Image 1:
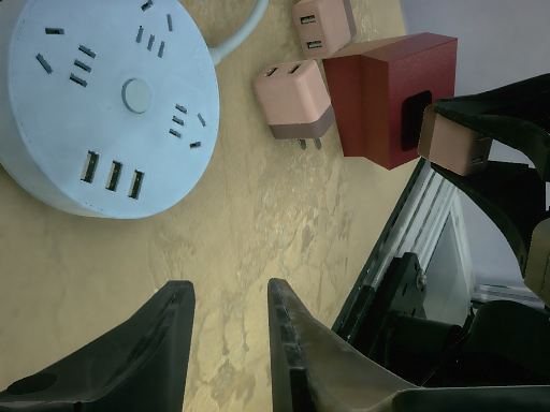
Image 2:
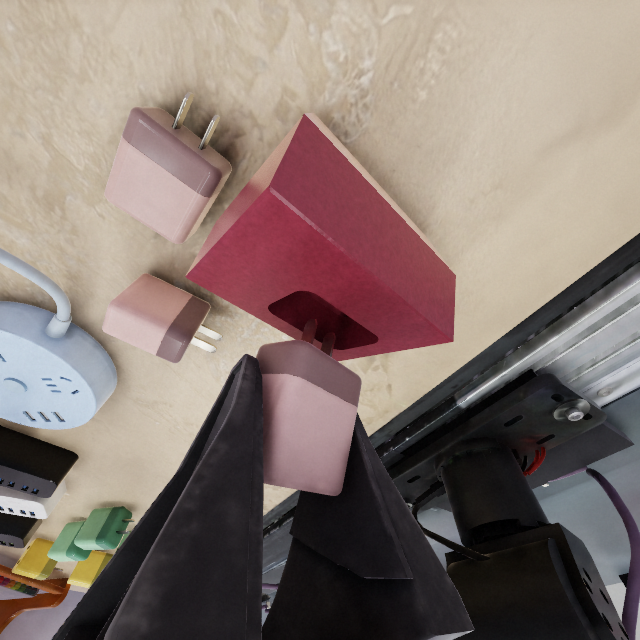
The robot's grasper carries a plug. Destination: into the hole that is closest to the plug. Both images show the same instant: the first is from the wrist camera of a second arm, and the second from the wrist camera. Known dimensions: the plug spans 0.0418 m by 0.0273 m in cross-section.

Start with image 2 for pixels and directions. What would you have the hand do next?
Roll the plug 9.3° counterclockwise, as seen from its rear end. Then push it straight in.
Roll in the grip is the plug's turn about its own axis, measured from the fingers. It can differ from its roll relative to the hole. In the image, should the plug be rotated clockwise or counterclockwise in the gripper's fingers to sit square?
counterclockwise
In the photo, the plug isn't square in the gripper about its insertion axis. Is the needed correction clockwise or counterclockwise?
Counterclockwise
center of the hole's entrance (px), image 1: (416, 121)
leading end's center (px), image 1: (417, 121)
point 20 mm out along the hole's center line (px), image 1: (435, 128)
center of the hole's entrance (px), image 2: (323, 324)
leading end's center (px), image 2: (322, 326)
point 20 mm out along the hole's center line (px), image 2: (312, 367)
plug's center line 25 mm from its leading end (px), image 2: (308, 381)
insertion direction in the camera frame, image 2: [0.24, -0.86, 0.46]
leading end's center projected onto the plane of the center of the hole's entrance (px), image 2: (322, 324)
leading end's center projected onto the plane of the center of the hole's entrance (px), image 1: (416, 121)
